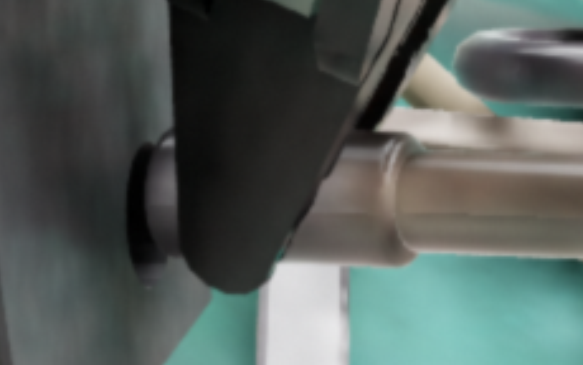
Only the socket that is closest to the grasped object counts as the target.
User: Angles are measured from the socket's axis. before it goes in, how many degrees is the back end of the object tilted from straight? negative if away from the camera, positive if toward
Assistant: +7°
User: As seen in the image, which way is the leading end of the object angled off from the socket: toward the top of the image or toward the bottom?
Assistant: top
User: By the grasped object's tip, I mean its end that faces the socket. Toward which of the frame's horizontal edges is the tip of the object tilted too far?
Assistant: Toward the top edge
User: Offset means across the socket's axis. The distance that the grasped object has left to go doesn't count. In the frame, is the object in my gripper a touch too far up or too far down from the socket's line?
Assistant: up
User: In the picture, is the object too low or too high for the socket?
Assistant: It's too high in the picture.
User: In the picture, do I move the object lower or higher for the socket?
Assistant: Move it lower in the picture.
